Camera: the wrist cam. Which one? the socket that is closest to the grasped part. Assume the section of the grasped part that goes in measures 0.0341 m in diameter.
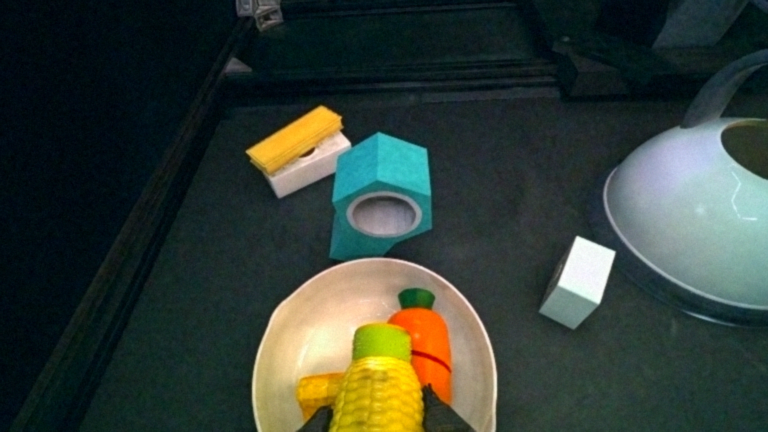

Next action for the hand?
Move the grasped part 2.5 mm to the near side. Then push it straight in.

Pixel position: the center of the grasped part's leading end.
(382, 333)

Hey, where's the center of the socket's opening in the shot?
(384, 216)

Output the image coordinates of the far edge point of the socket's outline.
(384, 234)

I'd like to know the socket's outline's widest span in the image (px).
64

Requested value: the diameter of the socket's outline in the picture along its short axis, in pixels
38

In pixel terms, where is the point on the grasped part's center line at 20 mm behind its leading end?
(380, 381)

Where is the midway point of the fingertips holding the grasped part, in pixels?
(376, 406)

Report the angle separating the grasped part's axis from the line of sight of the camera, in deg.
69

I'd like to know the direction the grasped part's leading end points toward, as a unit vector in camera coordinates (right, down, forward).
[0.03, -0.78, 0.63]

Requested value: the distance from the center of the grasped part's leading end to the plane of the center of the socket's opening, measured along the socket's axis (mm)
63.8

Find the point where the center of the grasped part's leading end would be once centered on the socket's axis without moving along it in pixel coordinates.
(383, 331)

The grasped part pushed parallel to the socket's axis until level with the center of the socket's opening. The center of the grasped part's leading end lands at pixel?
(383, 219)
